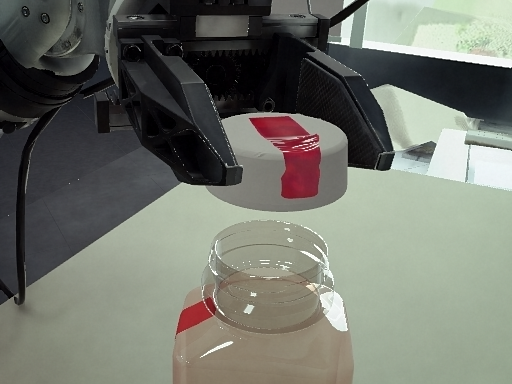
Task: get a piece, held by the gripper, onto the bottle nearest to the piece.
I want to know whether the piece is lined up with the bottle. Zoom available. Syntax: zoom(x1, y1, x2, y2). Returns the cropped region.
zoom(120, 10, 410, 300)
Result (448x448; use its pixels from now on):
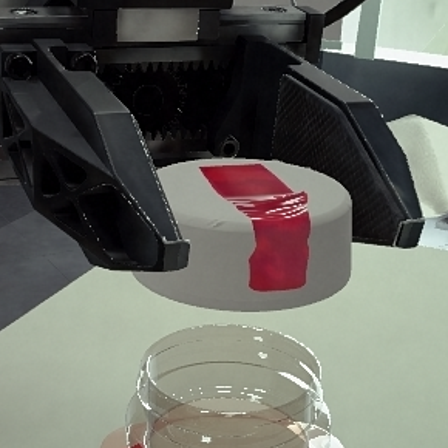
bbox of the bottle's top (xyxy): [140, 323, 322, 414]
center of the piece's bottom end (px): (239, 264)
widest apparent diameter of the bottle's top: 182 px
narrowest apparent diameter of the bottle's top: 91 px
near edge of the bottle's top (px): (228, 414)
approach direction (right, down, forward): [-0.04, 0.91, 0.42]
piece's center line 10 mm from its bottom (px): (242, 212)
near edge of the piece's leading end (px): (237, 312)
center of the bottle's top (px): (231, 364)
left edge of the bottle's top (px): (140, 359)
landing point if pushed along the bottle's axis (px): (233, 368)
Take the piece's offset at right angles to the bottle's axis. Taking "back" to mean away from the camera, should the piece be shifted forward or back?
back
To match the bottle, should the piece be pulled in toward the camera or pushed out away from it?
Pushed out
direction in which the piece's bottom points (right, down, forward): [-0.03, 0.91, 0.41]
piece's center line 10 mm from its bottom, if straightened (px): (242, 212)
